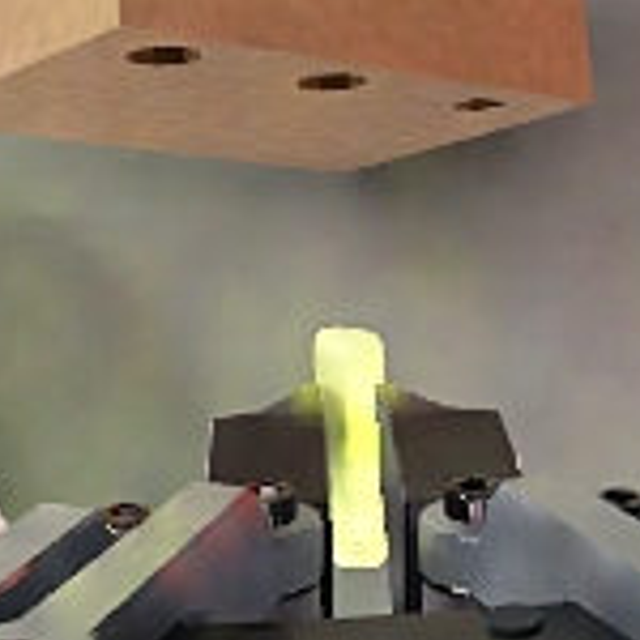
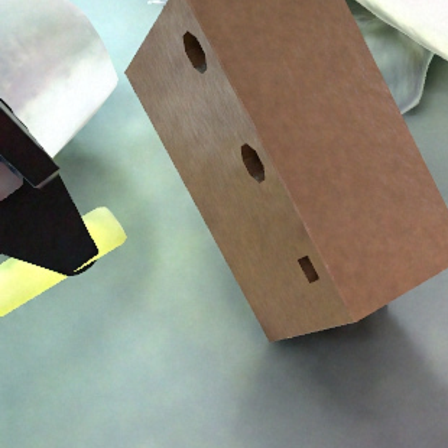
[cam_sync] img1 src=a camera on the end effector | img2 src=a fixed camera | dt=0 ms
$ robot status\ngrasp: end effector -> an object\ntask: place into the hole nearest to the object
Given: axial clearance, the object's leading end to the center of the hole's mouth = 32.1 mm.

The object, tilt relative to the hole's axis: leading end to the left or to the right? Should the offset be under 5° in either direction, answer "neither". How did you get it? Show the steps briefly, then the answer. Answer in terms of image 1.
Leading end at (345, 329)
20 mm back along its center line: (350, 485)
If it were straight, that would be at (353, 487)
The difference has a component of 2.8 px to the left
At about 7.97 px/mm, that's 2.8 / 7.97 = 0.4 mm
Its back end leans asin(0.4 / 20) = 1° that way, so its leading end points to the right
Answer: neither

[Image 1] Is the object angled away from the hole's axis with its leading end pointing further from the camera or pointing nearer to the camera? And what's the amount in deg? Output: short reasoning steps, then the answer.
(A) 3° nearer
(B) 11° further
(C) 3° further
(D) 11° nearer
If it were straight, the object would be seen about 84° from end-on
It's seen about 95° from end-on
Its back end leans 95 - 84 = 11° further from the camera, so its leading end points nearer to the camera
Answer: D

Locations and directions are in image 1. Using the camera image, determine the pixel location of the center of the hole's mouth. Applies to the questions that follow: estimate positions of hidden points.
(332, 82)

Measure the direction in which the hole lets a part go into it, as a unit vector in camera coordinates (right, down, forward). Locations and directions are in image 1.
[-0.04, -0.97, 0.26]

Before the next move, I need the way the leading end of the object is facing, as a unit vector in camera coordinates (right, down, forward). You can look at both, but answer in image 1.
[-0.04, -1.00, 0.06]

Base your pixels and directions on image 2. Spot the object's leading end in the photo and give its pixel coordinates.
(118, 220)

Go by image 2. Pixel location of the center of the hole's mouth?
(252, 163)

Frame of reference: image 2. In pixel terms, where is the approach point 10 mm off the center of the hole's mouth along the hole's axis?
(213, 180)

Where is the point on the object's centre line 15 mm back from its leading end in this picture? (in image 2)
(50, 261)

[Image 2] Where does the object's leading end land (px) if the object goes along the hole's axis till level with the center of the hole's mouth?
(253, 163)

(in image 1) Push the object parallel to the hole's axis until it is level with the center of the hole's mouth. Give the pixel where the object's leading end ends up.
(332, 82)

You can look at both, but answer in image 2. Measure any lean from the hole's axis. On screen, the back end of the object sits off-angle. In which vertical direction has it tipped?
Down

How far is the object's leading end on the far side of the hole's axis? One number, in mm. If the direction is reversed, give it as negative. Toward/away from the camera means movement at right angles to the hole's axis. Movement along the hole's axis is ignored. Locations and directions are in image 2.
-0.1
